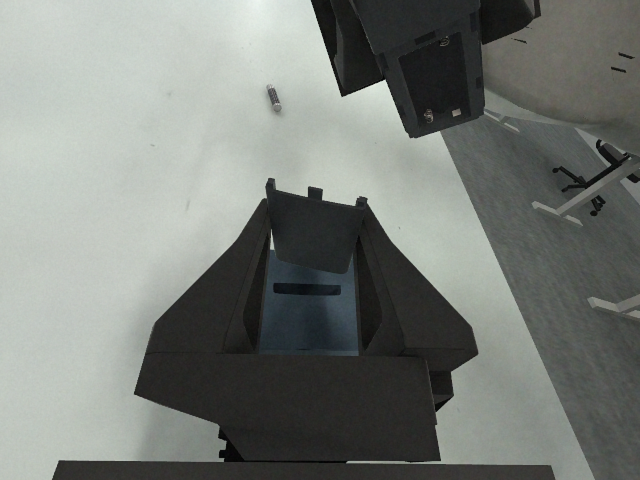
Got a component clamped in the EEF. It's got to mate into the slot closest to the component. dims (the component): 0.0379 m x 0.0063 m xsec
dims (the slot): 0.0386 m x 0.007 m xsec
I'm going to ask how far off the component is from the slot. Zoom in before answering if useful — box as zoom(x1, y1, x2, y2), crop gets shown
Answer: zoom(210, 170, 390, 350)
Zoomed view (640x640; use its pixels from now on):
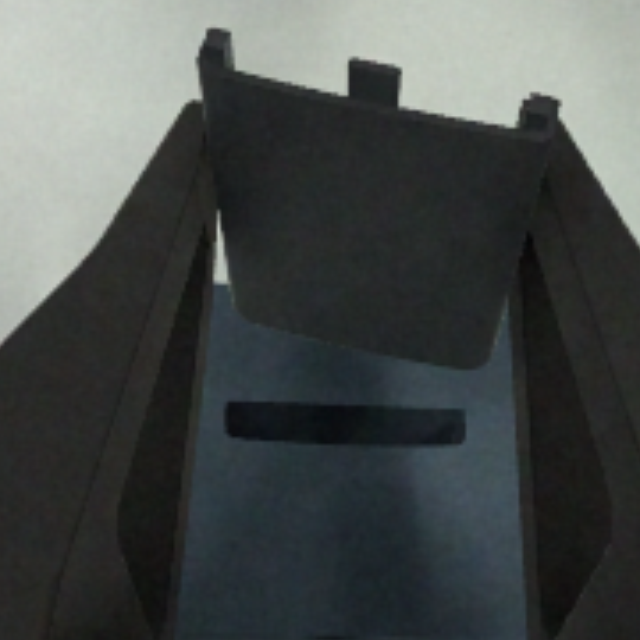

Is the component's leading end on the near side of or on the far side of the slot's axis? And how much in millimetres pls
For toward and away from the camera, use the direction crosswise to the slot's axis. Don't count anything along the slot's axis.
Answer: far side, 3.9 mm

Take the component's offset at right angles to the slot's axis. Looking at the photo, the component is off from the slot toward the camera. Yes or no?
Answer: No

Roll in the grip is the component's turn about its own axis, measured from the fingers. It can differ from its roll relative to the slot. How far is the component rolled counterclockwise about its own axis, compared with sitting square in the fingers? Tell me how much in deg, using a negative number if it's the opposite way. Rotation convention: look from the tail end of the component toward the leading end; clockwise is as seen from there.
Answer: -12

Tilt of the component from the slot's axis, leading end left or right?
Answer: right

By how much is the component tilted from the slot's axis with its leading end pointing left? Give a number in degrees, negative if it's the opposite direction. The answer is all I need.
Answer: -4

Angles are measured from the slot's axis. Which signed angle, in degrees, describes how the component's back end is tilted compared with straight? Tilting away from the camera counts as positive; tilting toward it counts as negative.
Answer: -2°

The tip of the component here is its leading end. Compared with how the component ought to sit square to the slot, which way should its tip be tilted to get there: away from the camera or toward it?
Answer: Toward it

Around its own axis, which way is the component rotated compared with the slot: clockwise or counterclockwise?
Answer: clockwise

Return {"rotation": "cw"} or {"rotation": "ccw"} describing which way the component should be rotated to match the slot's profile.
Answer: {"rotation": "ccw"}
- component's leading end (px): (362, 335)
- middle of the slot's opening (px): (346, 425)
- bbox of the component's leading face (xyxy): [241, 294, 485, 374]
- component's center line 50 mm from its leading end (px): (373, 129)
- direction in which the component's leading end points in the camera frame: [-0.05, 0.51, 0.86]
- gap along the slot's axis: 23.4 mm
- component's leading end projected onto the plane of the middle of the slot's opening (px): (346, 401)
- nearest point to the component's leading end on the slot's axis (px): (362, 360)
